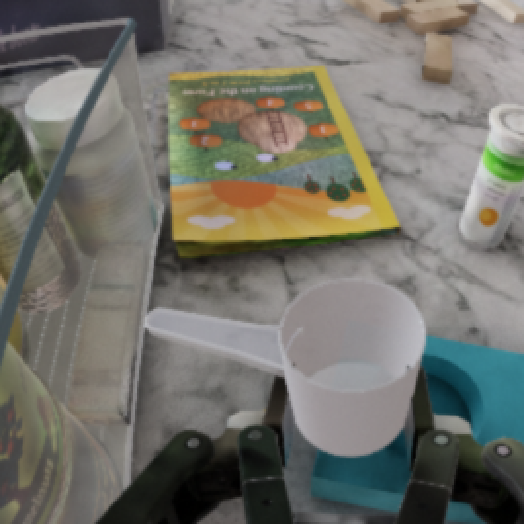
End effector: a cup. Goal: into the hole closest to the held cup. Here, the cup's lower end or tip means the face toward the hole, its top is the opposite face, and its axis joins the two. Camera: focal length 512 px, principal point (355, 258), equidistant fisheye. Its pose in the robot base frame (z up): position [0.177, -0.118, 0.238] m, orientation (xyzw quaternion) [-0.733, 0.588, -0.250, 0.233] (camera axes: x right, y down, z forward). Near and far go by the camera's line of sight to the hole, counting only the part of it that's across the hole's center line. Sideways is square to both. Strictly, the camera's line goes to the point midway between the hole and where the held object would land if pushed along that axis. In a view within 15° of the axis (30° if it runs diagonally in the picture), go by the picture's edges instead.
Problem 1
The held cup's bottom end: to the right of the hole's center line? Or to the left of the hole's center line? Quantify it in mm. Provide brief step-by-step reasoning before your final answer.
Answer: Lower end at (350, 406), hole at (426, 406)
Gap along the axis ≈ 6.5 mm
Pushed straight in, it lands at (349, 412)
Its miss has a component of 70.0 px left
Scale that way ≈ 2.48 px/mm
Offset = 70.0 / 2.48 = 28.2 mm
=> left, 28.2 mm
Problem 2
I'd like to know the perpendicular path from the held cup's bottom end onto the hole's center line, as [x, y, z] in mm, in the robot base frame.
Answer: [9.3, -30.4, 0.0]
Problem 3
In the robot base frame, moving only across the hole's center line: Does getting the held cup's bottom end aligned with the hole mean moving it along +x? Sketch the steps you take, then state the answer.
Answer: Move right ≈ 28.2 mm, along [-0.18, -0.98, 0.00]
Move to the far side ≈ 14.6 mm, along [0.98, -0.18, 0.00]
x: 28.2 × -0.18 + 14.6 × 0.98 = 9.2 mm
=> yes
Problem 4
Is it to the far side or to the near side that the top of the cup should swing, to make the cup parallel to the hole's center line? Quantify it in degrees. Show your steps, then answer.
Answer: Lower end at (350, 406)
30 mm back along its center line: (351, 362)
If it were straight, that would be at (357, 371)
The difference has a component of 6.8 px to the far side
At about 2.62 px/mm, that's 6.8 / 2.62 = 2.6 mm
Its top leans asin(2.6 / 30) = 5° that way, so its lower end points to the near side
=> near side, 5 degrees
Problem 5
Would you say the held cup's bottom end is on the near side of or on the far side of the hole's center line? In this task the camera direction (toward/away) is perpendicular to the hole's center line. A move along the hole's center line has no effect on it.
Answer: near side
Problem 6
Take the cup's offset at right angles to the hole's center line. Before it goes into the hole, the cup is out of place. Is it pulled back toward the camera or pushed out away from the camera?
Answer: Pulled back
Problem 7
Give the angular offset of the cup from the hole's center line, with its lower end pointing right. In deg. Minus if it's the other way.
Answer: 6
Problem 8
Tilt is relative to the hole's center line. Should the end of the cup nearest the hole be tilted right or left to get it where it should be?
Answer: left
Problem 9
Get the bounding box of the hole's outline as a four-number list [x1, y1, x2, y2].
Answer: [366, 354, 483, 463]
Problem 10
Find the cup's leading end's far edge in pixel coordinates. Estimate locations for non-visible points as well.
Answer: (370, 363)
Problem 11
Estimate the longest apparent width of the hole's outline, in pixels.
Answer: 119 px
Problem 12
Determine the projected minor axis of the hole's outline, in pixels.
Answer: 107 px
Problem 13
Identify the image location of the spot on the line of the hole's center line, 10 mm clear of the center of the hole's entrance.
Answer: (431, 396)
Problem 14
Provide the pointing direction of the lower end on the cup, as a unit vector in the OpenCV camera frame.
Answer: [-0.02, 0.73, 0.69]
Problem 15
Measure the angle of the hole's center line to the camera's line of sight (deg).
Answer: 26 degrees
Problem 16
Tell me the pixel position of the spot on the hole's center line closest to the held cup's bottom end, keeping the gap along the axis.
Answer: (429, 400)
